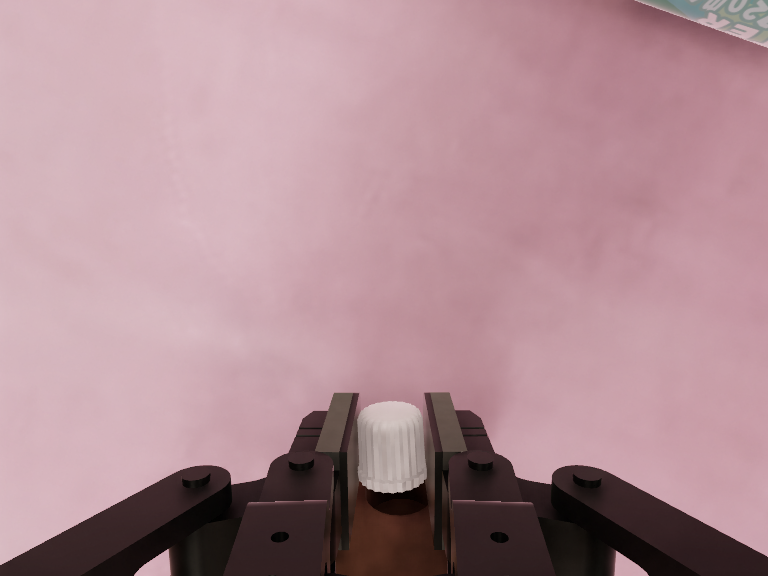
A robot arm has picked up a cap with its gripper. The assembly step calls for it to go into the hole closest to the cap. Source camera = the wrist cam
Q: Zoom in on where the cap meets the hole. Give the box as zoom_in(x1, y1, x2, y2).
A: zoom_in(290, 340, 500, 550)
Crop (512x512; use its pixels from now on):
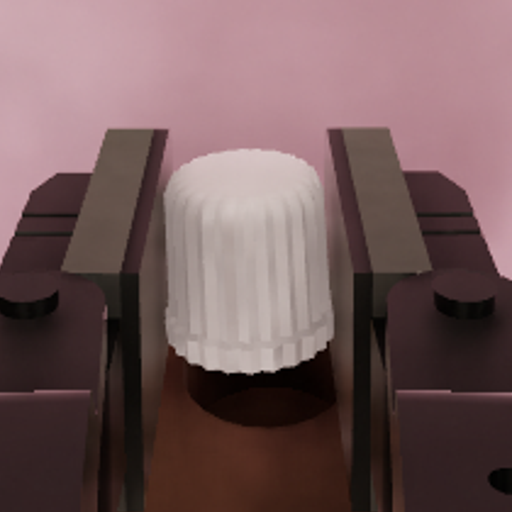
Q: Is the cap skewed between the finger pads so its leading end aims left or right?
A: Right
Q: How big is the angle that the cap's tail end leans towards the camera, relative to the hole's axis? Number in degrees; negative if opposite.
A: -10
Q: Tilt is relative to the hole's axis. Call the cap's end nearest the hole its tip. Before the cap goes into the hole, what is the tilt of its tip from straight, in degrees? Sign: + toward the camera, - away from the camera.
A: +10°
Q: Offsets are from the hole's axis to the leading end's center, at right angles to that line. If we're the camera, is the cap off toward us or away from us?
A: toward us
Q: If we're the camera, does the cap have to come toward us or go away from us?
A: away from us
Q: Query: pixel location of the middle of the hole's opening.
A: (266, 367)
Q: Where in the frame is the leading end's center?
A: (250, 329)
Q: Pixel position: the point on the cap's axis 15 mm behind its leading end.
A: (243, 192)
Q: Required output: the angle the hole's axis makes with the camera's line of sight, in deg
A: 51°
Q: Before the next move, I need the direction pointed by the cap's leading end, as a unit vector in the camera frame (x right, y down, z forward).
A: [0.05, 0.98, 0.18]
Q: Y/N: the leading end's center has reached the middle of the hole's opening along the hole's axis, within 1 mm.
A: No
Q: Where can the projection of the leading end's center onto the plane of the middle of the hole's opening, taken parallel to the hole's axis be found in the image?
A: (254, 400)
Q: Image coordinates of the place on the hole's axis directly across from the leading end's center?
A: (264, 298)
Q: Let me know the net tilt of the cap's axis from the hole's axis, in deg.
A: 10°
